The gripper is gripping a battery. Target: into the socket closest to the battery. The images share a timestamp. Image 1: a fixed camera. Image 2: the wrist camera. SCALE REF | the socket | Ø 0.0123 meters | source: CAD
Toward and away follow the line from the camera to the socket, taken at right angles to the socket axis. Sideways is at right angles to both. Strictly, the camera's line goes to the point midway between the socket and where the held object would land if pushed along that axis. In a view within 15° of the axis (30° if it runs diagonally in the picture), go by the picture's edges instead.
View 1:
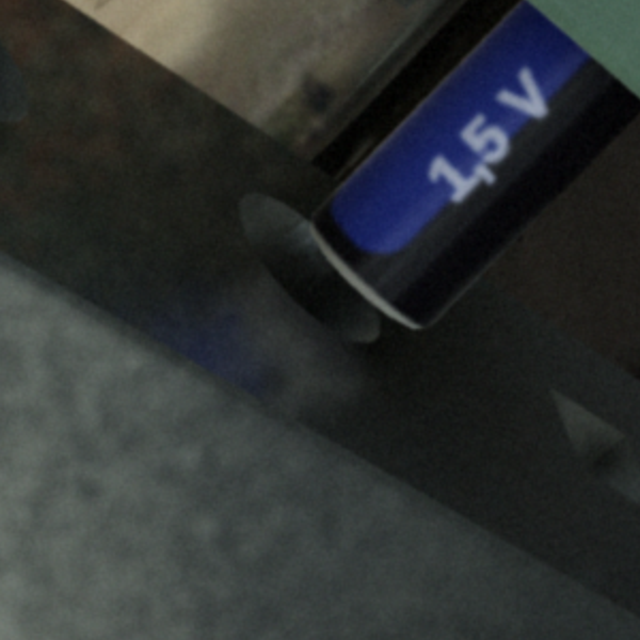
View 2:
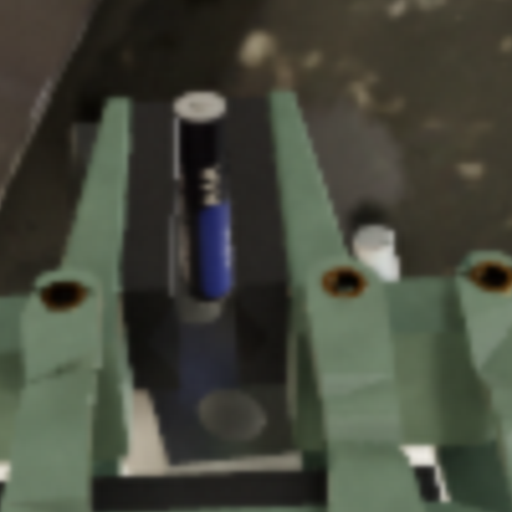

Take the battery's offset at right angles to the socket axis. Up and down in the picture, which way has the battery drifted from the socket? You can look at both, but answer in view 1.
Down
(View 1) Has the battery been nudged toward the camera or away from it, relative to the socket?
Toward it
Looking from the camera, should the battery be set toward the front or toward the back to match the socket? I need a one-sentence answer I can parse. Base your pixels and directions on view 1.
It should be set toward the back.
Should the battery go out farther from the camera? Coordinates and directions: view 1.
Yes
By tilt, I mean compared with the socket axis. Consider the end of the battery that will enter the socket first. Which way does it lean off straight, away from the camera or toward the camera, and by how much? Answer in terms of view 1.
Toward the camera, 10.9°
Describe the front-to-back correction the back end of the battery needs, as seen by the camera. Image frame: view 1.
Leaning toward the camera
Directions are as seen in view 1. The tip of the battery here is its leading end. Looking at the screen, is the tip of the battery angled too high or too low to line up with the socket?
Too low
